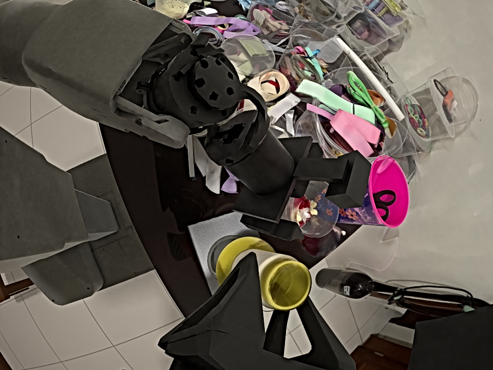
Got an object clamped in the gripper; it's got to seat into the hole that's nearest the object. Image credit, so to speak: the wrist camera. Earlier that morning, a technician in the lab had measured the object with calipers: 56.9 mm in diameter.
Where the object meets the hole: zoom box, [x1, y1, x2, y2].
[110, 150, 290, 330]
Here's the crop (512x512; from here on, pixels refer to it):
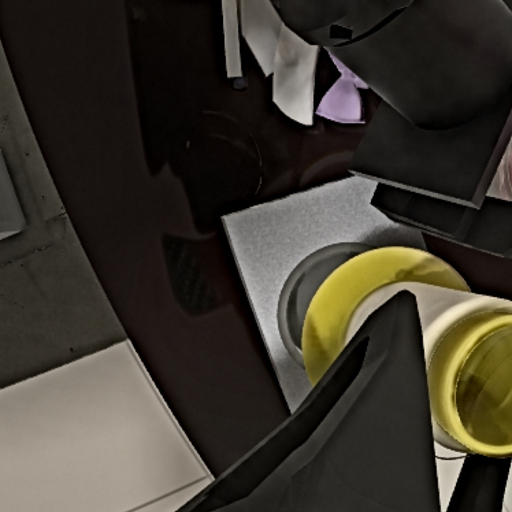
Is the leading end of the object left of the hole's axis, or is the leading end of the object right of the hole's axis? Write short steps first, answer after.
Leading end at [395, 339], hole at [349, 313]
Gap along the axis ≈ 97.8 mm
Pushed straight in, it lands at [327, 297]
Its miss has a component of 22.8 px left
Scale that way ≈ 2.14 px/mm
Offset = 22.8 / 2.14 = 10.7 mm
=> left
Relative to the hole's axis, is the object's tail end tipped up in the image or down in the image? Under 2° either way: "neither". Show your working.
Leading end at [395, 339]
50 mm back along its center line: [470, 369]
If it were straight, that would be at [465, 380]
The difference has a component of 10.8 px up in the image
At about 4.17 px/mm, that's 10.8 / 4.17 = 2.6 mm
Its tail end leans asin(2.6 / 50) = 3° that way, so its leading end points down in the image
=> up
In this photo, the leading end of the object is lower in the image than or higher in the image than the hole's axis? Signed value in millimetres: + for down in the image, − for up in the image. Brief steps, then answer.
Leading end at [395, 339], hole at [349, 313]
Gap along the axis ≈ 97.8 mm
Pushed straight in, it lands at [327, 297]
Its miss has a component of 17.2 px up in the image
Scale that way ≈ 2.14 px/mm
Offset = 17.2 / 2.14 = 8.0 mm
=> -8.0
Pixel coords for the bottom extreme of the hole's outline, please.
[350, 374]
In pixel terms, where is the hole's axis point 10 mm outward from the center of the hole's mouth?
[355, 317]
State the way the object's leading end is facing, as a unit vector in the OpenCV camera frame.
[-0.33, 0.23, 0.92]
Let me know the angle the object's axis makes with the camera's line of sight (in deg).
22
